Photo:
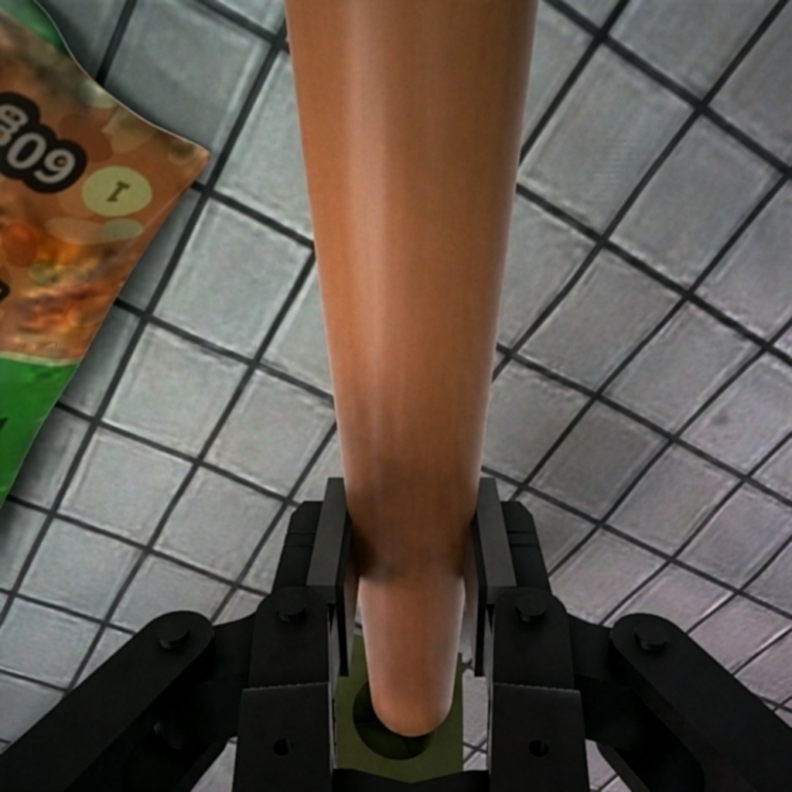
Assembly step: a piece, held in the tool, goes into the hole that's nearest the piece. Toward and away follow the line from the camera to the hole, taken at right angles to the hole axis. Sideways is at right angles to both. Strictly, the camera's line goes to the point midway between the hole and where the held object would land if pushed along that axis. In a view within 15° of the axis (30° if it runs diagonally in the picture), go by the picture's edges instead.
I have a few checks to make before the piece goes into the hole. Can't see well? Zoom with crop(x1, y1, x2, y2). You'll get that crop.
crop(240, 470, 560, 790)
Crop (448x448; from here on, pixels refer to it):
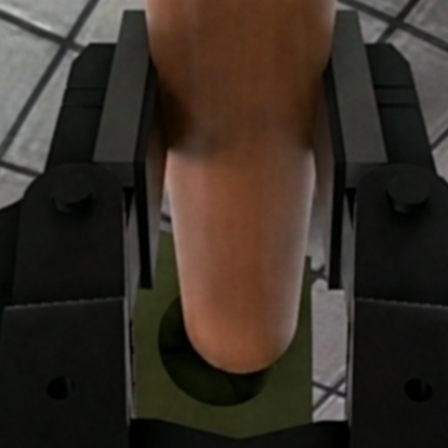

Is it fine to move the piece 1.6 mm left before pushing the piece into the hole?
No. Tilt the piece's tail end 8.6 degrees right and 13.9 degrees to the far side, pivoting on its leading end. Then make that move, and slide it straight in.

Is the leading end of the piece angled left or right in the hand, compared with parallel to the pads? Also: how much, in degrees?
0.3 degrees left
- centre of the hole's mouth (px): (217, 343)
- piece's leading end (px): (240, 315)
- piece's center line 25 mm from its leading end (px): (241, 276)
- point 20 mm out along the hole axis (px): (237, 305)
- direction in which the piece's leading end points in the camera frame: [0.01, 0.63, 0.78]
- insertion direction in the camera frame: [-0.23, 0.71, 0.66]

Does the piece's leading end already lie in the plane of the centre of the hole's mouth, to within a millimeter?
no
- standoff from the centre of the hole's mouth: 17.5 mm
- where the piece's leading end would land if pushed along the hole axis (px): (222, 348)
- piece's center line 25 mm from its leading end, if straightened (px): (268, 262)
